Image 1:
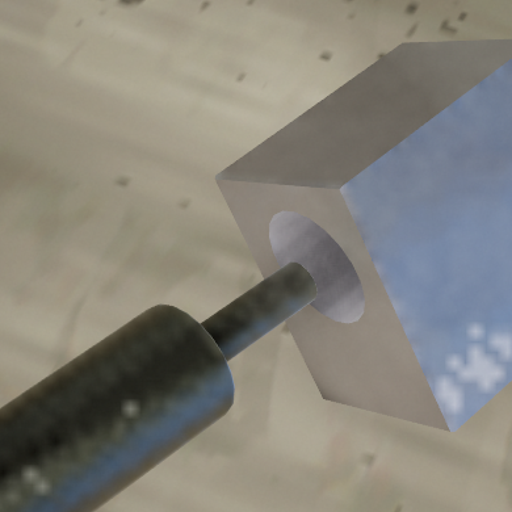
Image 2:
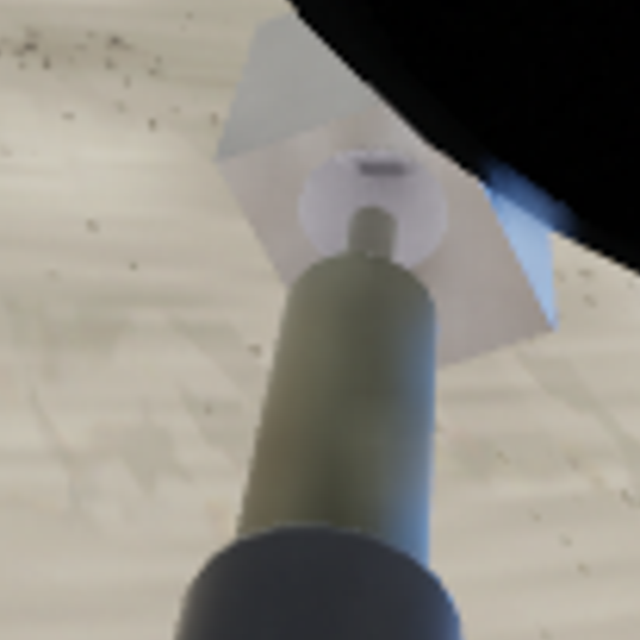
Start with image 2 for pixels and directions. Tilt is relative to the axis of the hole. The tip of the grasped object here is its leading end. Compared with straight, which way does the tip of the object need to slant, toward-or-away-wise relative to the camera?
Toward the camera
